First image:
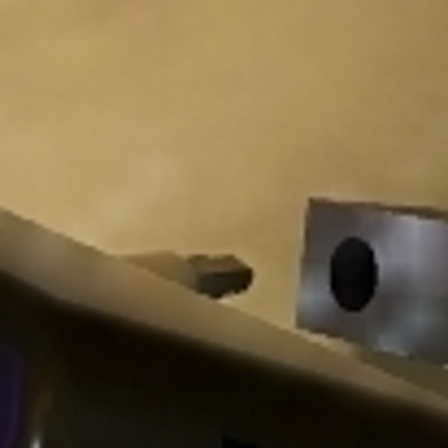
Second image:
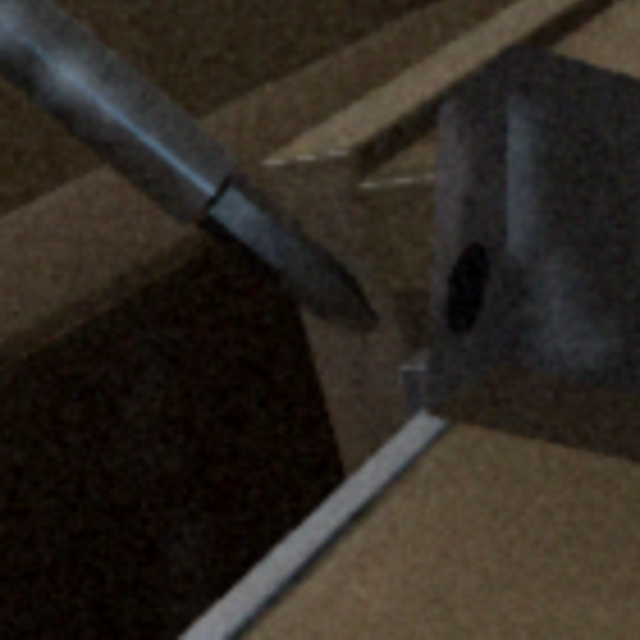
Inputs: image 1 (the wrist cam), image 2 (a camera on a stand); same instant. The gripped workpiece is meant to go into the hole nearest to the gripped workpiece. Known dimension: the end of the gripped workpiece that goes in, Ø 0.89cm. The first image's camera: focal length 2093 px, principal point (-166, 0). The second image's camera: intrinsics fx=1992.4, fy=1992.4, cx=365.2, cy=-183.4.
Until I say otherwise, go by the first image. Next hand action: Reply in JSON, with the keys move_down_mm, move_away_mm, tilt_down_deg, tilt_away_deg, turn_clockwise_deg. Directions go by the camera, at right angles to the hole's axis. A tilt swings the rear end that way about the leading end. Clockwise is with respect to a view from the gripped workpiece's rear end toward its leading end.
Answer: {"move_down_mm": -0.8, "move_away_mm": -7.5, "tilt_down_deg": -6, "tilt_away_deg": 26, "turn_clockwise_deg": 0}

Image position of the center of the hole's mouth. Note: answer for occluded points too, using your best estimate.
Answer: (352, 274)

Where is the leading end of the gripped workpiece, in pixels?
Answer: (248, 273)

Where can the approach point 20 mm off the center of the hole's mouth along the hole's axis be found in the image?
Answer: (229, 266)

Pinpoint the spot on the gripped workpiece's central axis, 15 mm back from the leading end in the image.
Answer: (193, 282)

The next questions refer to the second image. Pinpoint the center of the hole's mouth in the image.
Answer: (466, 288)

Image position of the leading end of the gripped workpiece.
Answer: (372, 327)

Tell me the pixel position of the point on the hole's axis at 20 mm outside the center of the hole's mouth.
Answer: (295, 246)

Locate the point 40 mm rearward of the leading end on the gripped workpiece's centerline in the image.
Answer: (73, 76)

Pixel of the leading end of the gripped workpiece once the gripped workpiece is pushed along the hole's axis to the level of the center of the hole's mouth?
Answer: (470, 351)

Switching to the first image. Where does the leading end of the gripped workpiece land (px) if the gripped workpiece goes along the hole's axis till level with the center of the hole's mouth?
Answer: (316, 278)

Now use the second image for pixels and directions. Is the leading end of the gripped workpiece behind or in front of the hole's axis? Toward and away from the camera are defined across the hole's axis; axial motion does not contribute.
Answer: in front

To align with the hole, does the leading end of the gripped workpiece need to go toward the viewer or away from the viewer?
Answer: away
